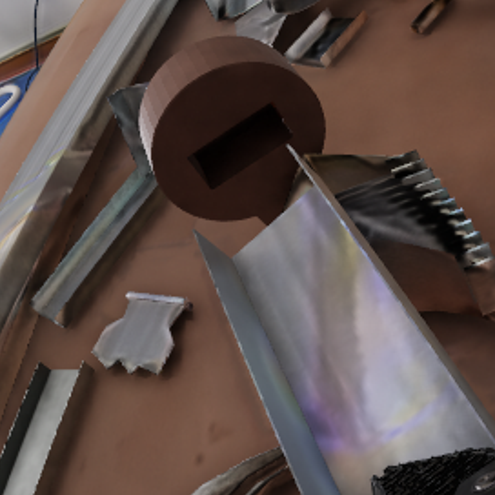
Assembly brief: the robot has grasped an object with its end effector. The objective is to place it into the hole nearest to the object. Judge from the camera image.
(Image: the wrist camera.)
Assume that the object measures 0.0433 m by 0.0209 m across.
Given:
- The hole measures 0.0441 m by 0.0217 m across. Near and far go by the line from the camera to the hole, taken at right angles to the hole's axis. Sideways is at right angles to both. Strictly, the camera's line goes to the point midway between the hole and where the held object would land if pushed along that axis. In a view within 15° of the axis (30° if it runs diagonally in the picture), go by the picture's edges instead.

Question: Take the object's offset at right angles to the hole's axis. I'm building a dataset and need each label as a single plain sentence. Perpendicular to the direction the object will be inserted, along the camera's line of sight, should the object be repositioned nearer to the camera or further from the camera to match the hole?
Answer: It should be repositioned further from the camera.
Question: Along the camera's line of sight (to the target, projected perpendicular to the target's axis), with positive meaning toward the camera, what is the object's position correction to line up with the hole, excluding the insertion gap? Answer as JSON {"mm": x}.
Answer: {"mm": -21}
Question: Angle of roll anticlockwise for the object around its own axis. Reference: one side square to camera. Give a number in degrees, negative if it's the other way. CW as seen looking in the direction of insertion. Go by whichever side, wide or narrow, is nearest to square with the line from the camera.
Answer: +15.0
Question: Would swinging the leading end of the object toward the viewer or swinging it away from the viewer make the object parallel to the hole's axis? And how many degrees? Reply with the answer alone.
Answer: 2.0° toward
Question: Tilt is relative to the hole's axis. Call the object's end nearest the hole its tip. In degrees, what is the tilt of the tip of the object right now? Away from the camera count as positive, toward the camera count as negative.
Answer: +2.0°
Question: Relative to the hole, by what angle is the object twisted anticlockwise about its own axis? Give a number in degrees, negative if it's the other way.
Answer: +9.9
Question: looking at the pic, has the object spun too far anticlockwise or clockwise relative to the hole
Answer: anticlockwise
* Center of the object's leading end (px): (257, 204)
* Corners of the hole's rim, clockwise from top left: (186, 157), (272, 101), (294, 136), (211, 190)
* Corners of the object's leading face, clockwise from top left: (192, 229), (287, 143), (322, 180), (230, 260)
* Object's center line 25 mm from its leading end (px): (281, 245)
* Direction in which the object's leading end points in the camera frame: [-0.30, -0.54, 0.79]
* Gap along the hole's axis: 68 mm
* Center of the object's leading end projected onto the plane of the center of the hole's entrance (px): (209, 115)
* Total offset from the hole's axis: 22 mm
